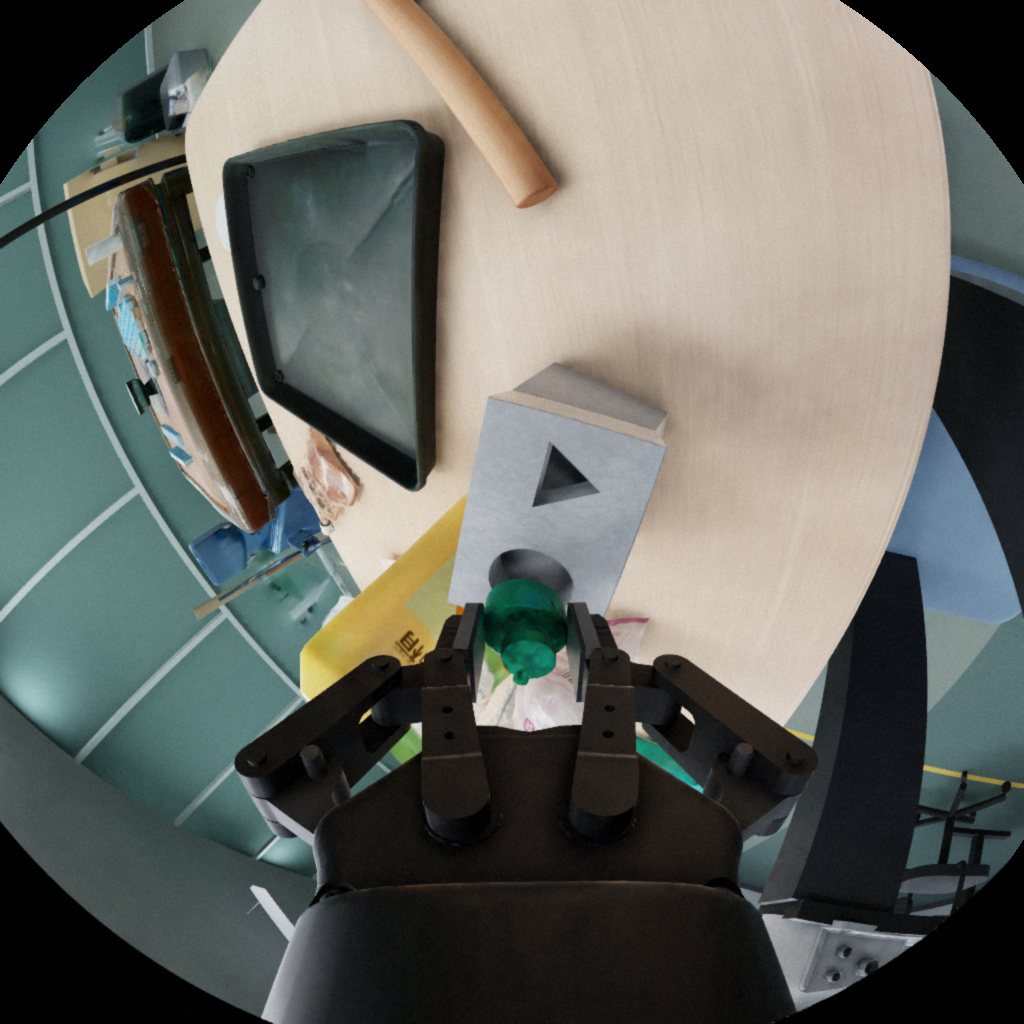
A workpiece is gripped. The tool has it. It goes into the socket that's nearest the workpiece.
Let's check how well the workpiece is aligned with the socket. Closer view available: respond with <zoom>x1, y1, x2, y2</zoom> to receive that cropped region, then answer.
<zoom>450, 520, 620, 690</zoom>
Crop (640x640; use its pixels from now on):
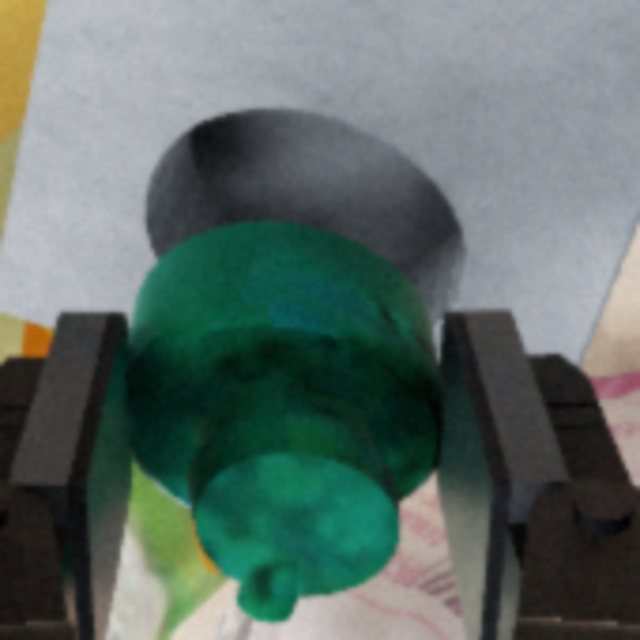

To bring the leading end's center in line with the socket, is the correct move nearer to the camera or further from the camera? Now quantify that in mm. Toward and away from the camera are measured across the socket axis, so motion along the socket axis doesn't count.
nearer, 5 mm

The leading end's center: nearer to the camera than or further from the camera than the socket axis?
further

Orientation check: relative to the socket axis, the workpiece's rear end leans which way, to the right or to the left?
right

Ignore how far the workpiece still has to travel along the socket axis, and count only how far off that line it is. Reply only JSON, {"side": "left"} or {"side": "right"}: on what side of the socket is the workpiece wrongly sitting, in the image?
{"side": "right"}

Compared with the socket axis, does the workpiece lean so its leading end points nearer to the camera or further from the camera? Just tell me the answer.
further

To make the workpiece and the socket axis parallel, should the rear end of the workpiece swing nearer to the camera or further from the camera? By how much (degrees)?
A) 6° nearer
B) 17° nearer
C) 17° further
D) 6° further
D

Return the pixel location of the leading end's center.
(283, 335)

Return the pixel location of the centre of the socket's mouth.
(304, 238)

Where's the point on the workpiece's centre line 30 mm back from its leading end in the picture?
(293, 490)

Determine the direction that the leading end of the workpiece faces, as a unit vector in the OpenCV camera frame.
[-0.01, -0.31, 0.95]

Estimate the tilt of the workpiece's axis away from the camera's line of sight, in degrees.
31°

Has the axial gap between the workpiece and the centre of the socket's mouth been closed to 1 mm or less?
no

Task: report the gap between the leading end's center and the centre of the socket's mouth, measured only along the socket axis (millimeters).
14 mm

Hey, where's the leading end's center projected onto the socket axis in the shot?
(282, 297)

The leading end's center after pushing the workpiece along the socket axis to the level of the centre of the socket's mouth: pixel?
(305, 274)
